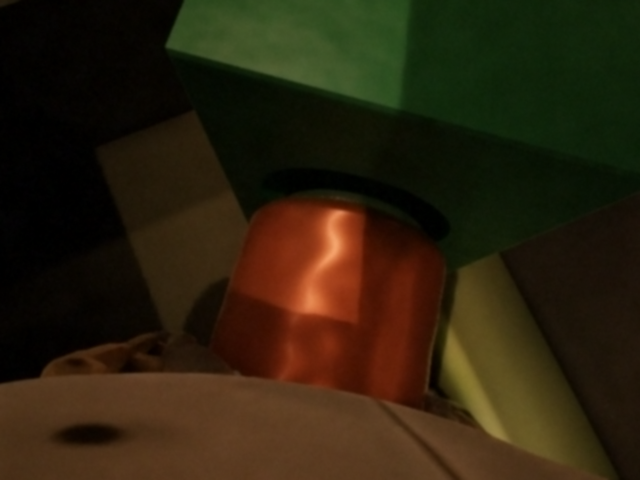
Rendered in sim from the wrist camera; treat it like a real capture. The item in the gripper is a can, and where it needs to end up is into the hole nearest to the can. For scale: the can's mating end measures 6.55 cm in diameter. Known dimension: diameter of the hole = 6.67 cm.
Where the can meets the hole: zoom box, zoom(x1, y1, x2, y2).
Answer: zoom(160, 90, 540, 470)
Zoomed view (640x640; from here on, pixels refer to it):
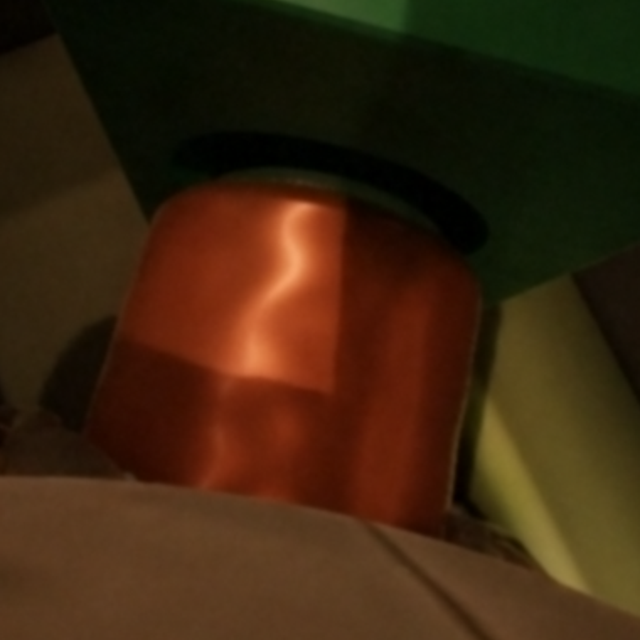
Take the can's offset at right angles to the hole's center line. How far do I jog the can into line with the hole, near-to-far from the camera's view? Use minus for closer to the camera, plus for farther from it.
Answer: +3.0 mm
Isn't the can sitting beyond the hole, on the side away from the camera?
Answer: No
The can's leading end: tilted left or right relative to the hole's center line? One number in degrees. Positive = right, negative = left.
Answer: -1
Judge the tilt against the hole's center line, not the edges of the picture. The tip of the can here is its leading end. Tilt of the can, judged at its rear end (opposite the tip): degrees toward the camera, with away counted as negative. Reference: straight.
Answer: 5°
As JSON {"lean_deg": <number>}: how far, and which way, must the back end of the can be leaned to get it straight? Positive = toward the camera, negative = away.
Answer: {"lean_deg": -5}
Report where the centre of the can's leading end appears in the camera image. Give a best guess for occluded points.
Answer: [322, 223]
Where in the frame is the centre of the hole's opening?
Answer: [323, 207]
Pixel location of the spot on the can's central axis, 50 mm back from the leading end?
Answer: [260, 476]
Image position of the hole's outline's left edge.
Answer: [168, 167]
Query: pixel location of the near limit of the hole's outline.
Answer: [338, 145]
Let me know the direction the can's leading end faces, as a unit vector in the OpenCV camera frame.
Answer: [0.25, -0.92, 0.31]
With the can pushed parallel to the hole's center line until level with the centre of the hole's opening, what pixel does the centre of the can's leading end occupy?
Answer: [327, 203]
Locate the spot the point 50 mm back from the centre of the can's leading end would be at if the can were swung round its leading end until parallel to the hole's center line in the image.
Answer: [257, 474]
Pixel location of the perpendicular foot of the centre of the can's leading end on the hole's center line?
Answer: [318, 227]
